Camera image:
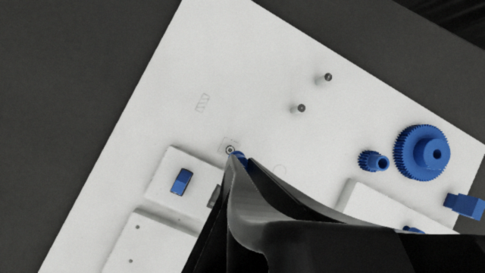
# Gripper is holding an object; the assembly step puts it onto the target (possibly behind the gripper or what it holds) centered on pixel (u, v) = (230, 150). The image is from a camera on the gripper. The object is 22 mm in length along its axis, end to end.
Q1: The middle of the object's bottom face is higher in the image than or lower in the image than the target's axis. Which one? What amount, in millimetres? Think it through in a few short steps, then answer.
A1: Leading end at (236, 158), target at (230, 150)
Gap along the axis ≈ 15.6 mm
Pushed straight on, it lands at (234, 156)
Its miss has a component of 6.1 px toward the bottom of the picture
Scale that way ≈ 1.12 px/mm
Offset = 6.1 / 1.12 = 5.4 mm
Final answer: 5.4 mm lower
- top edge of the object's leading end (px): (236, 150)
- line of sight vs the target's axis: 7°
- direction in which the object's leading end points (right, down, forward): [-0.25, -0.22, 0.94]
